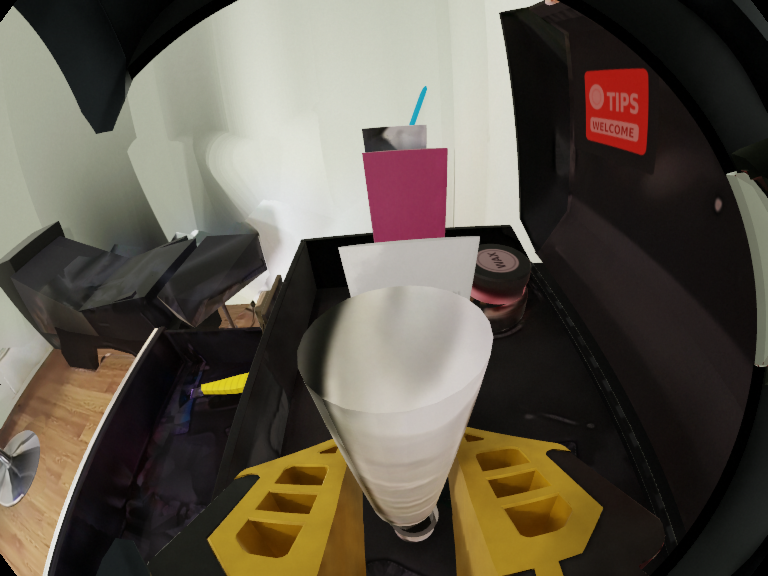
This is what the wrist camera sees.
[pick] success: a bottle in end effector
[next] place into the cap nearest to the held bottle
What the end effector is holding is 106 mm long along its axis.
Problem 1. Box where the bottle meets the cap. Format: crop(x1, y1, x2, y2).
crop(320, 446, 450, 576)
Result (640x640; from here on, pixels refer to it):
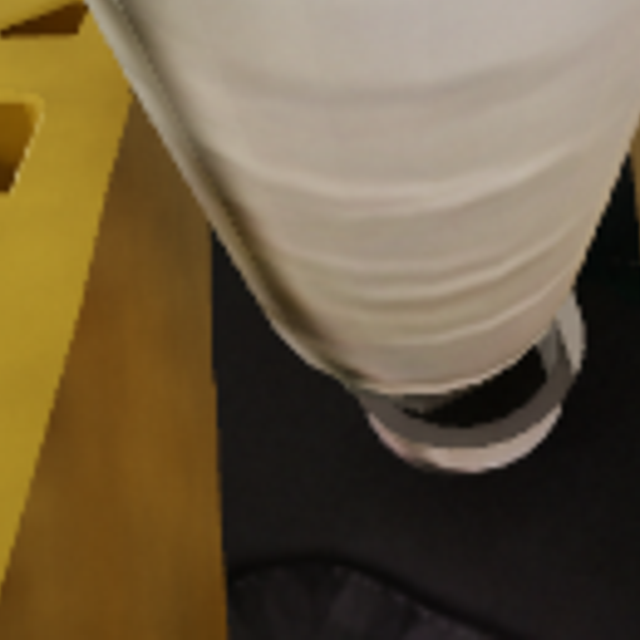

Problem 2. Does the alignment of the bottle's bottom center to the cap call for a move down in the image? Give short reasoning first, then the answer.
Bottom at (415, 320), cap at (461, 340)
Gap along the axis ≈ 19.2 mm
Pushed straight in, it lands at (420, 366)
Its miss has a component of 24.6 px down in the image
Scale that way ≈ 9.3 px/mm
Offset = 24.6 / 9.3 = 2.6 mm
=> No

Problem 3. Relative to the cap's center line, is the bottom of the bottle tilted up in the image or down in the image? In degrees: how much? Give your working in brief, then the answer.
Bottom at (415, 320)
50 mm back along its center line: (406, 119)
If it were straight, that would be at (392, 121)
The difference has a component of 1.2 px up in the image
At about 14.81 px/mm, that's 1.2 / 14.81 = 0.1 mm
Its upper end leans asin(0.1 / 50) = 0° that way
=> 0°

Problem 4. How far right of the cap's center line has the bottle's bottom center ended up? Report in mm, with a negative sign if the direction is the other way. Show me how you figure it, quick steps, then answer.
Bottom at (415, 320), cap at (461, 340)
Gap along the axis ≈ 19.2 mm
Pushed straight in, it lands at (420, 366)
Its miss has a component of 42.1 px left
Scale that way ≈ 10.42 px/mm
Offset = 42.1 / 10.42 = 4.0 mm
=> -4.0
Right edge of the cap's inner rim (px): (559, 333)
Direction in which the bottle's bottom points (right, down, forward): [0.06, 0.81, 0.58]
